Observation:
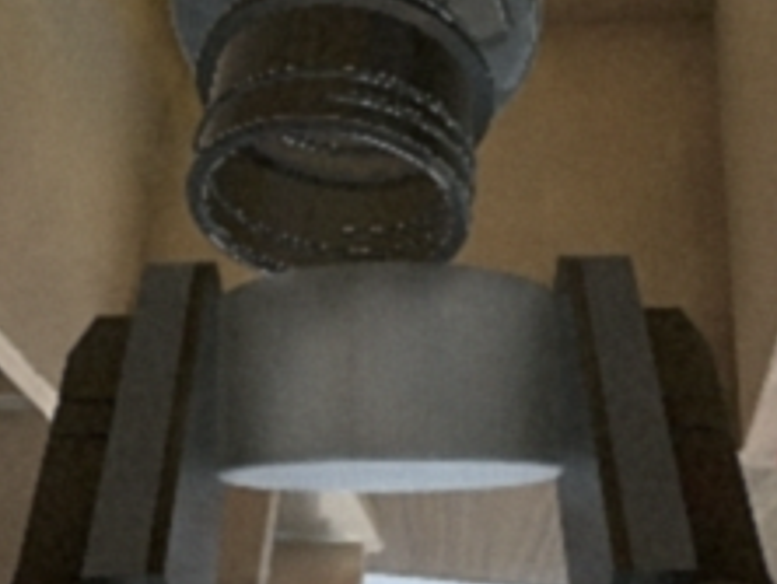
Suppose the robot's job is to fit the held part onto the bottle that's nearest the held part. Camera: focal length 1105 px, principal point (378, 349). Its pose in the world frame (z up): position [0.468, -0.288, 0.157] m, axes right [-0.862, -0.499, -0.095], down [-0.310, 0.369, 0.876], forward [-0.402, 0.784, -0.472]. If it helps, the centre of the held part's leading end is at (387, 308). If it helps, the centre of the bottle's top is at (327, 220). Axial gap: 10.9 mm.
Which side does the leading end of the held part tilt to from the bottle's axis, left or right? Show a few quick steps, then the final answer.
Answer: Leading end at (387, 308)
10 mm back along its center line: (388, 399)
If it were straight, that would be at (378, 390)
The difference has a component of 12.0 px right
At about 9.47 px/mm, that's 12.0 / 9.47 = 1.3 mm
Its tail end leans asin(1.3 / 10) = 7° that way, so its leading end points left
Answer: Left
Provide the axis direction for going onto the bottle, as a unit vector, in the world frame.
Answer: [0.00, 0.00, -1.00]
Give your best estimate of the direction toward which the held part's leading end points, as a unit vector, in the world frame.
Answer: [0.23, -0.20, -0.95]
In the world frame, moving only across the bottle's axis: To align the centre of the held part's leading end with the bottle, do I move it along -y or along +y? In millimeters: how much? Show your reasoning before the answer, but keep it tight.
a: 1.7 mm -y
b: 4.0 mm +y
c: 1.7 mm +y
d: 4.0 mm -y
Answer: Move right ≈ -7.8 mm, along [-0.90, -0.43, 0.00]
Move farther from the camera ≈ 0.7 mm, along [-0.43, 0.90, 0.00]
y: -7.8 × -0.43 + 0.7 × 0.9 = 4.0 mm
Answer: b
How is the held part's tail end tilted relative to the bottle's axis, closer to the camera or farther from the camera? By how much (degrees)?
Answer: 16 degrees farther
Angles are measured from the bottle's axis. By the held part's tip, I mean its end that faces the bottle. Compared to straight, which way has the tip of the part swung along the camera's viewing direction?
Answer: Toward the camera
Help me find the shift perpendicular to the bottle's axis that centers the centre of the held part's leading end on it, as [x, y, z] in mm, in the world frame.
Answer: [6.8, 4.0, 0.0]
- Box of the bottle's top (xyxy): [183, 126, 470, 295]
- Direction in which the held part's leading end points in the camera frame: [-0.01, -0.98, 0.20]
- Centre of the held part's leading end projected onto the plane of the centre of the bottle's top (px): (396, 225)
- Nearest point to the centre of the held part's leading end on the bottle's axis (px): (315, 302)
